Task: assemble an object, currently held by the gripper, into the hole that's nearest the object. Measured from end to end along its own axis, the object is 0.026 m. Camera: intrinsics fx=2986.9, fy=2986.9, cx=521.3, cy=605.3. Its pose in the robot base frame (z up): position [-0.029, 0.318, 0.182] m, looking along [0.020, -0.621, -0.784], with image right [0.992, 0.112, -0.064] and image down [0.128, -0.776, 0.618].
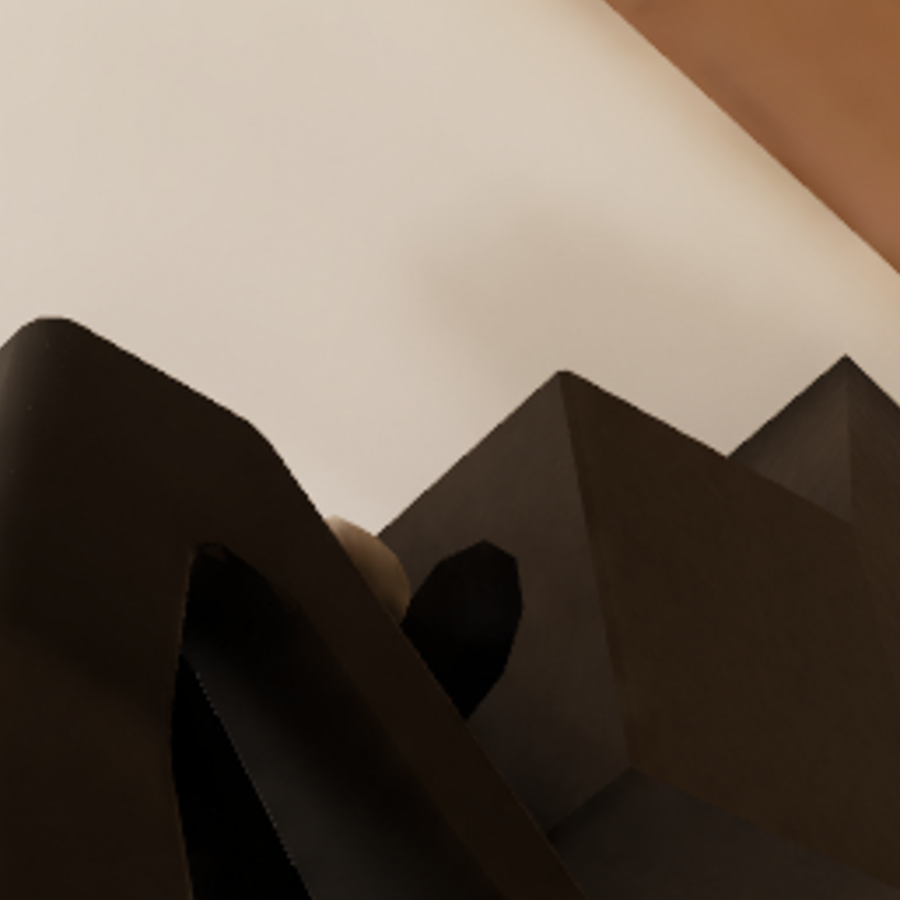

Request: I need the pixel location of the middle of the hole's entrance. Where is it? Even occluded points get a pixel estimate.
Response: (450, 641)
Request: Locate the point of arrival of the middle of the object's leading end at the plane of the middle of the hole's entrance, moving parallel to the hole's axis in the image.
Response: (424, 626)
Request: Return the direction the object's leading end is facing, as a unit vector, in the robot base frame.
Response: [0.80, -0.55, -0.24]
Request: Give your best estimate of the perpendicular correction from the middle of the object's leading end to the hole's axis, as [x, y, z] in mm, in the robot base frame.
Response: [1.4, 1.1, 2.3]
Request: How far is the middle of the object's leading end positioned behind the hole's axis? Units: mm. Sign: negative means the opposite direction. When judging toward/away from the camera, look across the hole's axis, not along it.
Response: 2.9
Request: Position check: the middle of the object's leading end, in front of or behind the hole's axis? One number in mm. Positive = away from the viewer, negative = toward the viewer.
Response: 2.9
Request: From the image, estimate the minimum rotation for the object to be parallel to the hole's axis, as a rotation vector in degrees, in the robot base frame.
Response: [1, 1, 0]
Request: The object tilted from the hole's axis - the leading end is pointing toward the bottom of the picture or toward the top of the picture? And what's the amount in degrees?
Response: 1° down
